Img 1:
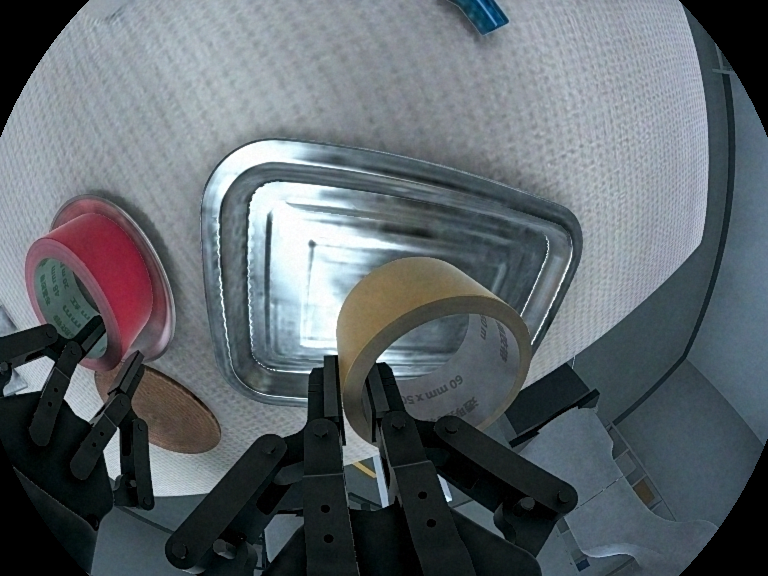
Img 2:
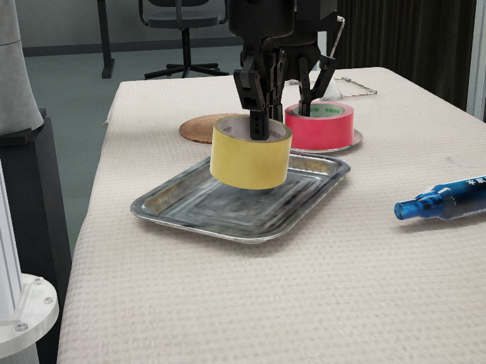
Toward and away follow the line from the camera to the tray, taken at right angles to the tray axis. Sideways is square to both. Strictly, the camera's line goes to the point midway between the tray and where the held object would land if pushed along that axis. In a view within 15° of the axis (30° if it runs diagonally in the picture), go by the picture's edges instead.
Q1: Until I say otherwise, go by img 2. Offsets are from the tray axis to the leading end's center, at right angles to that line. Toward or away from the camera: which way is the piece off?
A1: Away from the camera
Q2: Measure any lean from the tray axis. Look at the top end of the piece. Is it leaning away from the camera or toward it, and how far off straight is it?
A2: Toward the camera, 3 degrees
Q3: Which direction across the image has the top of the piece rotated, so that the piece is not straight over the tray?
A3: Right
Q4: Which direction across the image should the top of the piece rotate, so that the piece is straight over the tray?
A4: Left
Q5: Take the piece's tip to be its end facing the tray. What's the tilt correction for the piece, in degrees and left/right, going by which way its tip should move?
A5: 7° right
